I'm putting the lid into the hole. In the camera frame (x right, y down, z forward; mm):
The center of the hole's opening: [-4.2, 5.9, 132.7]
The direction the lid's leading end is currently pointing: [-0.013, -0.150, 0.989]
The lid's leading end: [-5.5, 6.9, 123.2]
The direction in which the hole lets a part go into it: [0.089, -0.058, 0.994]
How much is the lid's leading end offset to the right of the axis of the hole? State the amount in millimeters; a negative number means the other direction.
-0.5
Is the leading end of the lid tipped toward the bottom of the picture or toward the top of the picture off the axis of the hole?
up
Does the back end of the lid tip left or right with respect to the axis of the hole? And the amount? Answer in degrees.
right, 6°
